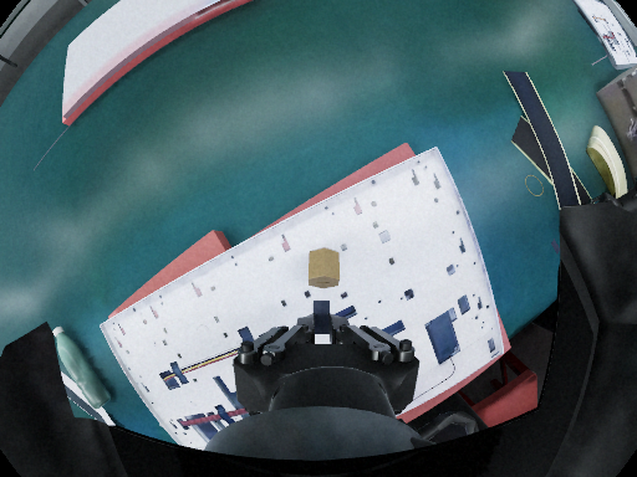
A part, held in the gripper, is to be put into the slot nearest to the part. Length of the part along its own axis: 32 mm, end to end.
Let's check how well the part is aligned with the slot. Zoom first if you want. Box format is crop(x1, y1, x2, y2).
crop(250, 260, 380, 390)
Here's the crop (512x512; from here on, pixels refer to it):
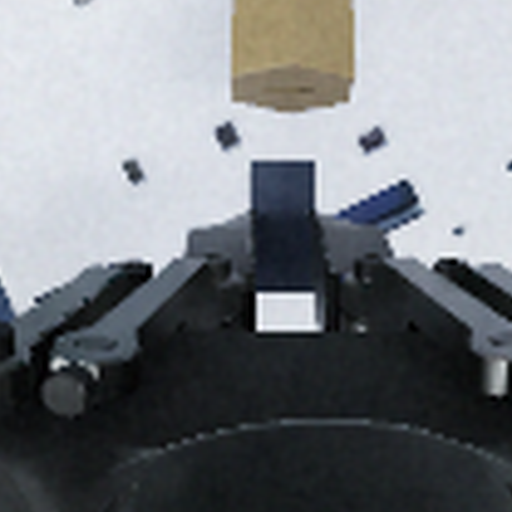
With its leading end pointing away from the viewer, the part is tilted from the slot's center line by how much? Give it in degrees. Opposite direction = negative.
-5
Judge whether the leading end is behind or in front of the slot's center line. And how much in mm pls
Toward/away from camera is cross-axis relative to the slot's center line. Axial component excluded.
Unclear from this view: somewhere between 2.0 mm in front and 12.0 mm behind. I'd look again from closer, or from another side.
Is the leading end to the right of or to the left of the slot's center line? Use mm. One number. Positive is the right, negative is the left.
-2.1
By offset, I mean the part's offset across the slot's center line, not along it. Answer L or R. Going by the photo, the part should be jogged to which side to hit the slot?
R
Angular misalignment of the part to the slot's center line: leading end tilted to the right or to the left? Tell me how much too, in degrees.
0°
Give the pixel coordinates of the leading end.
(282, 159)
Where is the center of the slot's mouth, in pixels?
(291, 90)
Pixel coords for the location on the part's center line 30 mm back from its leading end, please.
(281, 286)
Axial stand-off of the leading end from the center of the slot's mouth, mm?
16.8 mm
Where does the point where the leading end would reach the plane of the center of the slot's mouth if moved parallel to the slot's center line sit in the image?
(282, 93)
